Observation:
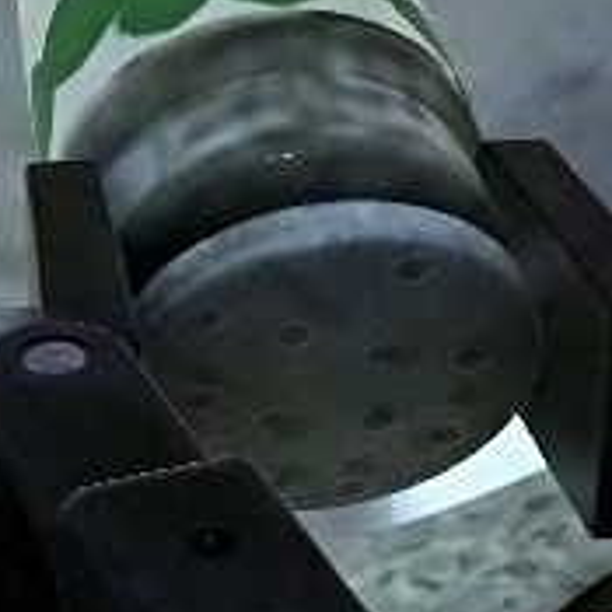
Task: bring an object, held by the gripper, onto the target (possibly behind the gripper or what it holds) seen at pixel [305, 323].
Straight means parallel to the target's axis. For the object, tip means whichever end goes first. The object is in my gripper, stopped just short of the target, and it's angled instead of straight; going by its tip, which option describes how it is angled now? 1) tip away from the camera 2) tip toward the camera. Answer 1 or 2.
2
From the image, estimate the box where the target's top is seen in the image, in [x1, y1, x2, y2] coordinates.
[90, 148, 519, 477]
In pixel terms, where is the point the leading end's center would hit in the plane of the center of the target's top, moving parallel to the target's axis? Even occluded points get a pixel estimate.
[306, 307]
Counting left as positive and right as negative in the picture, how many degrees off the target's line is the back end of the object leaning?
2°
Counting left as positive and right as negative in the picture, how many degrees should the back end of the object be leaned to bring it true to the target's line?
-2°
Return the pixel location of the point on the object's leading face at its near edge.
[273, 205]
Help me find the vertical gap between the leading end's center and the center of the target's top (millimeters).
5
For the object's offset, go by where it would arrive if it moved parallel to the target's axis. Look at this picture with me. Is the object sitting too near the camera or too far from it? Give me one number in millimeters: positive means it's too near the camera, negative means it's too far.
+2 mm
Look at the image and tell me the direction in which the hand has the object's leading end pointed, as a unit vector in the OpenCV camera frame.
[-0.08, -0.65, 0.76]
